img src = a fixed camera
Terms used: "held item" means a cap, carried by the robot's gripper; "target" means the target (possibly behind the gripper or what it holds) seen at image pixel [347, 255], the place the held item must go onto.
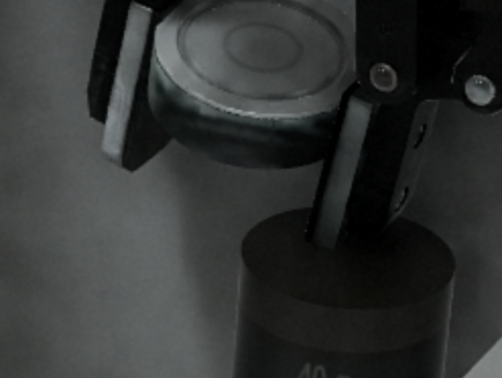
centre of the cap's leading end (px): x=254, y=100
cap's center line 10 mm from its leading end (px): x=260, y=58
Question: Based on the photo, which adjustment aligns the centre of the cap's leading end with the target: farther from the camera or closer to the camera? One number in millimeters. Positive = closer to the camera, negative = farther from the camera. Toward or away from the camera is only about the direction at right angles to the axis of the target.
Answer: 18.2
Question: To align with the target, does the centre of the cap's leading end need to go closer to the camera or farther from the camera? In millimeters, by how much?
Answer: closer, 18.2 mm
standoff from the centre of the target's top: 21.6 mm
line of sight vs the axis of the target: 62 deg
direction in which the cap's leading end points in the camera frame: [-0.14, 0.74, 0.66]
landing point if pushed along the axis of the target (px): x=247, y=201
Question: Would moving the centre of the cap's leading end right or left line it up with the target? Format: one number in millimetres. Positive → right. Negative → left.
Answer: 19.9
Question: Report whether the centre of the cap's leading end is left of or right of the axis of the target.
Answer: left
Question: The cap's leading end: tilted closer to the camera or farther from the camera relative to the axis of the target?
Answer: farther
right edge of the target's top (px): x=456, y=265
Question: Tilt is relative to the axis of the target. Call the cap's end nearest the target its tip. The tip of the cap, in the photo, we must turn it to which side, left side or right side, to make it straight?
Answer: right
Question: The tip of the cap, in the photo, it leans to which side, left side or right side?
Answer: left
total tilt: 13 deg
